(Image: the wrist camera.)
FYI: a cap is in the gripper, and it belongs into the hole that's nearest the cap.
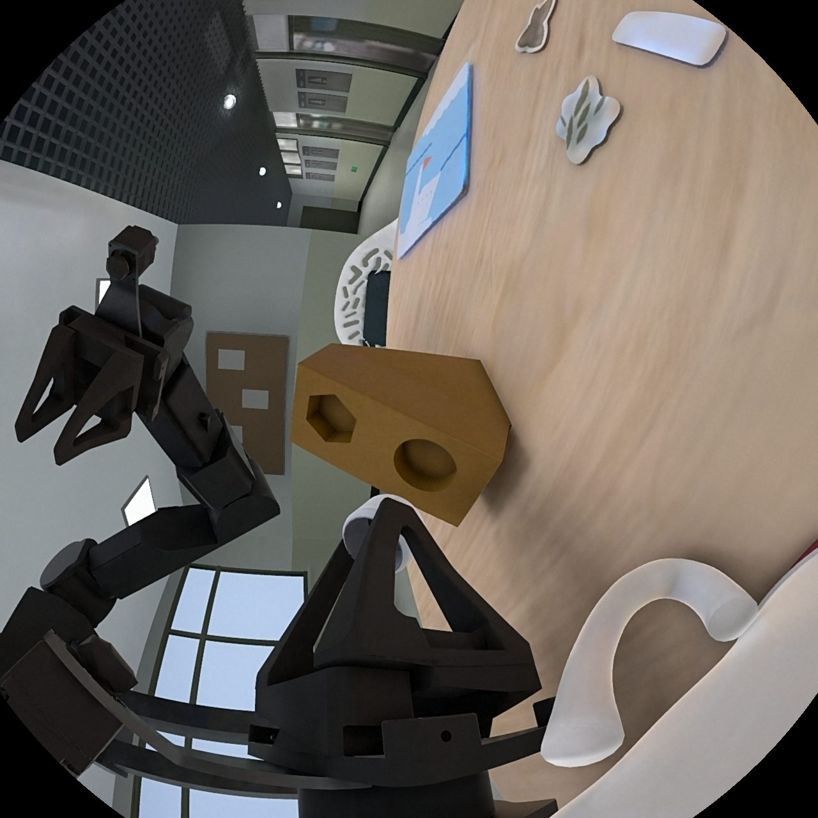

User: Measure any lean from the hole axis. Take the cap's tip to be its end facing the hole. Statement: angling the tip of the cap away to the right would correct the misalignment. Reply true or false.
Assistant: false
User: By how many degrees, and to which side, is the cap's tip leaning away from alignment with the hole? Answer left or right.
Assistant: 10.8 degrees, right
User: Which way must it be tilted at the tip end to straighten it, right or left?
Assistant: left
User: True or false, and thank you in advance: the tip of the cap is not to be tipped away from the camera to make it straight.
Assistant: True
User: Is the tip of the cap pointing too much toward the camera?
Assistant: No
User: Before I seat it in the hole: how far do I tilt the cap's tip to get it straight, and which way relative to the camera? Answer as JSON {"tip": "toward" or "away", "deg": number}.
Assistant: {"tip": "toward", "deg": 13.5}
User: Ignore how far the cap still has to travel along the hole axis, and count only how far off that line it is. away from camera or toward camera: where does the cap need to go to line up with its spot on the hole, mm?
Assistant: toward camera, 8.3 mm
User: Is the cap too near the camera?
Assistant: No
